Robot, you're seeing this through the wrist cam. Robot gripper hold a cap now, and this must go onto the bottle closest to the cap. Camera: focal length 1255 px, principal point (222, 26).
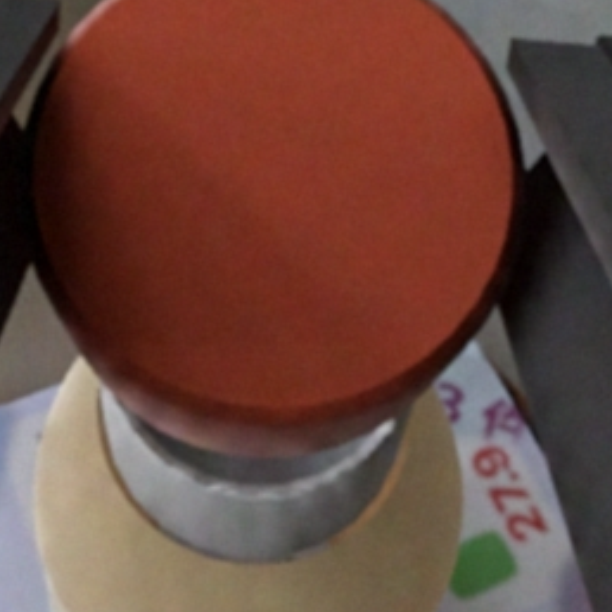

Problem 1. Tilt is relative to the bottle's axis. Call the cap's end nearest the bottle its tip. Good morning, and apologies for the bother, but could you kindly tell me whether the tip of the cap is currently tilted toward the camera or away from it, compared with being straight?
Away

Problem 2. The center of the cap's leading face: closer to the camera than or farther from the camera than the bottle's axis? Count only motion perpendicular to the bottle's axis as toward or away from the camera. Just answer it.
Closer

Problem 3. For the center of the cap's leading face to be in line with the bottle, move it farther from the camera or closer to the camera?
Farther
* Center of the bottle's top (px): (259, 339)
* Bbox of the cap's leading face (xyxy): [48, 31, 483, 458]
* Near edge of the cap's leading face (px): (246, 457)
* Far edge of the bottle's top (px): (270, 198)
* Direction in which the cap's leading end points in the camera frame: [0.00, 0.42, 0.91]
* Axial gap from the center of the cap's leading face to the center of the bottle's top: 27.7 mm
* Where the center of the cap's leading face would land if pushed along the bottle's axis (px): (255, 357)
